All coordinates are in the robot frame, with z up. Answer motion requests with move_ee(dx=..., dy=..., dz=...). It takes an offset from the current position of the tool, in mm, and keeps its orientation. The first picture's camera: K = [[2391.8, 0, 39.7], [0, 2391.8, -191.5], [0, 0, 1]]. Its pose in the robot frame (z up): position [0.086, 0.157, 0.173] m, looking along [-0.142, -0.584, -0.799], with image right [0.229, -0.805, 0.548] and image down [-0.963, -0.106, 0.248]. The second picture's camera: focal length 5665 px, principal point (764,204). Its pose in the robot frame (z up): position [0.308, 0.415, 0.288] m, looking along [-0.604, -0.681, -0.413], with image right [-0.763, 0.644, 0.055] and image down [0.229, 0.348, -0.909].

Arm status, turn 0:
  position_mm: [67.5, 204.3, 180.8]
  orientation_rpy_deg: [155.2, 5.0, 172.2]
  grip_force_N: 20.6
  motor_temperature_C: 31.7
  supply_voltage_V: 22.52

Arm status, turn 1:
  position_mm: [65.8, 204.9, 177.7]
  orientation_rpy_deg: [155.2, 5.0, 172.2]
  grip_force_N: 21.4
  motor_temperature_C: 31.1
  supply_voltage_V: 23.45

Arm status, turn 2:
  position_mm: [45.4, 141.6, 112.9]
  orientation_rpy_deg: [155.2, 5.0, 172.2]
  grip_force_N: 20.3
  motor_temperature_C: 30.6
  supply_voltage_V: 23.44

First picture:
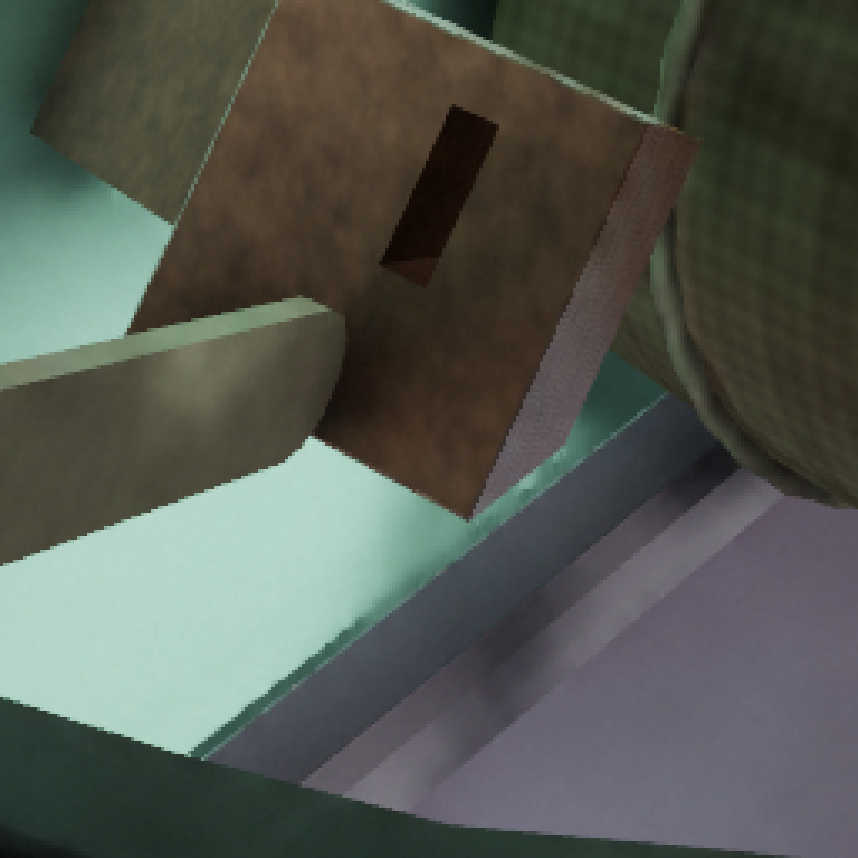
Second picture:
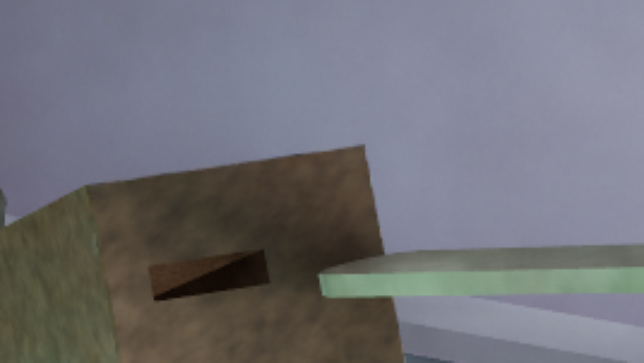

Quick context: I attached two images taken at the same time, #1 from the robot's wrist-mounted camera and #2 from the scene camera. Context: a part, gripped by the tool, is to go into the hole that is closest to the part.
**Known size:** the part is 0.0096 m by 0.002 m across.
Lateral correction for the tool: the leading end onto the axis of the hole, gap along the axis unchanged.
move_ee(dx=11.9, dy=-4.0, dz=1.6)
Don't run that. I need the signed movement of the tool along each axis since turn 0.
[-22.1, -62.7, -67.9]
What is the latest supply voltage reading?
23.44 V
